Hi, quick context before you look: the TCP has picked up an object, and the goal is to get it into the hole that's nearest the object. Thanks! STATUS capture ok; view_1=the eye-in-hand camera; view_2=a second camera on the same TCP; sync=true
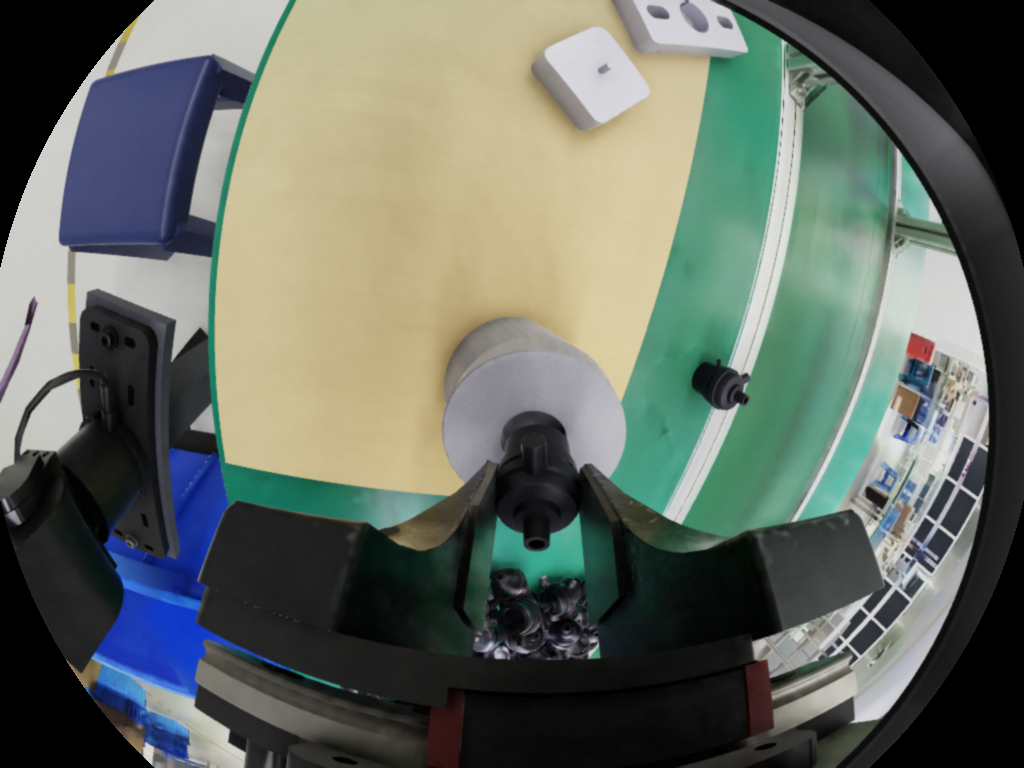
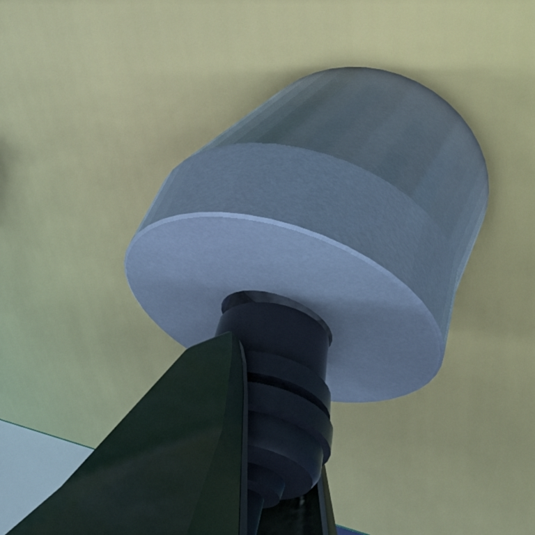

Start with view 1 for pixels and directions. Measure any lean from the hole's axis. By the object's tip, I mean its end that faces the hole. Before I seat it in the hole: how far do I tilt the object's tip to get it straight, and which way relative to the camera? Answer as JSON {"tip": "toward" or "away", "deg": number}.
{"tip": "away", "deg": 10}

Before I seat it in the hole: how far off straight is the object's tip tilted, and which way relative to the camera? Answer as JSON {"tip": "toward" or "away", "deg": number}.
{"tip": "toward", "deg": 10}

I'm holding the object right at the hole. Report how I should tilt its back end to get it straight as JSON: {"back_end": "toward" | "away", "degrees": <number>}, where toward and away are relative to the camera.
{"back_end": "toward", "degrees": 10}

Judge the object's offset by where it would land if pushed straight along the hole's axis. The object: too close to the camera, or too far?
Too far

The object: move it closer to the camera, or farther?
Closer

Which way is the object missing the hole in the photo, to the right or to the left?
It's missing it to the right.

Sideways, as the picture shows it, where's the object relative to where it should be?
Too far right
